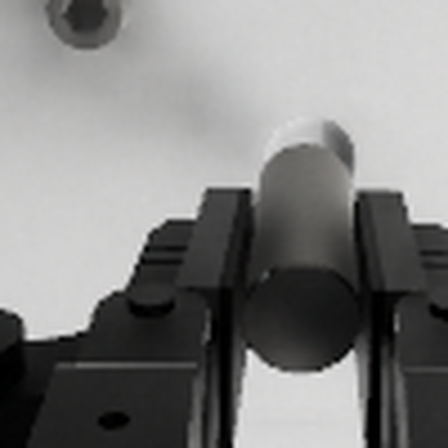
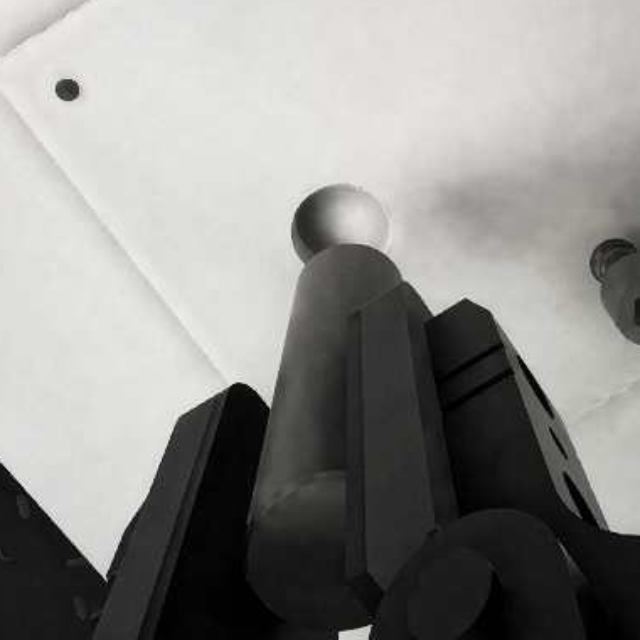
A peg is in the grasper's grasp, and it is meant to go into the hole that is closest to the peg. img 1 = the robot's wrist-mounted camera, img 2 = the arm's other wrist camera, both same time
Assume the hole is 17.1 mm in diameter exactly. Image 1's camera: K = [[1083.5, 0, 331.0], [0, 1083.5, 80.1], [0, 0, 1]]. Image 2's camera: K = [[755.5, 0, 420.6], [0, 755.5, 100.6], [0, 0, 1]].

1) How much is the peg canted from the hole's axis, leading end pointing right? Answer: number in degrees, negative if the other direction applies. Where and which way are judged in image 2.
0.5

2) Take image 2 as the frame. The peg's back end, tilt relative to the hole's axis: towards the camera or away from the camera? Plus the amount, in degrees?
0.9° away

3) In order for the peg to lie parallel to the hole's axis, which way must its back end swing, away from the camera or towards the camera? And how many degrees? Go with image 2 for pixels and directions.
0.9° towards

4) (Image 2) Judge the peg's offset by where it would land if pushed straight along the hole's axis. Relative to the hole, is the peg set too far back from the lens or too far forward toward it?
Too far back from the lens, 1.6 mm.

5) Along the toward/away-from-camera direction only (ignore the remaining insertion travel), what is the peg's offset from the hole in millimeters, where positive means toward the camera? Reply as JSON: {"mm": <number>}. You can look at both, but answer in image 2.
{"mm": -1.6}

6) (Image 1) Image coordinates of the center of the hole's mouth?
(310, 160)

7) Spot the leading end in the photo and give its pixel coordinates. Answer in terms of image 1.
(304, 186)

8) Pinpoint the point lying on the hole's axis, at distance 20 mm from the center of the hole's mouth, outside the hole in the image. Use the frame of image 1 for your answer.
(308, 198)

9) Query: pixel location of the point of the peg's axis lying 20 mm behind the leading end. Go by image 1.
(303, 232)

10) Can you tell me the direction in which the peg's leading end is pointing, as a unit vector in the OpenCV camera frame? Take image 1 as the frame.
[-0.01, -0.26, 0.97]

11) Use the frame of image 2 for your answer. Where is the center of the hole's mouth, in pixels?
(341, 232)

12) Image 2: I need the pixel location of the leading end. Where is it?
(350, 292)

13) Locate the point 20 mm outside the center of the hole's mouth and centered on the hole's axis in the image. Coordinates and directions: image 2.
(338, 281)

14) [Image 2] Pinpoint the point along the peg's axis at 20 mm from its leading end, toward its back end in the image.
(346, 367)

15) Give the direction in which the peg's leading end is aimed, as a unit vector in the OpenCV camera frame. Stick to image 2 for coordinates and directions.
[-0.07, -0.21, 0.98]

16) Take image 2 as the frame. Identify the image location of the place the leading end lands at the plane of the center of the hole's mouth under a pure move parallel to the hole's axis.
(351, 241)

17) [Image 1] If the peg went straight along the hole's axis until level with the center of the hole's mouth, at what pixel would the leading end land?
(307, 148)

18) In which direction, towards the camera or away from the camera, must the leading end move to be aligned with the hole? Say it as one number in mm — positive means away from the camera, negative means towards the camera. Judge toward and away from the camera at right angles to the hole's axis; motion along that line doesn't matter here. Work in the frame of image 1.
2.3

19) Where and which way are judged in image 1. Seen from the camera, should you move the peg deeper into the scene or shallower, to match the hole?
Deeper
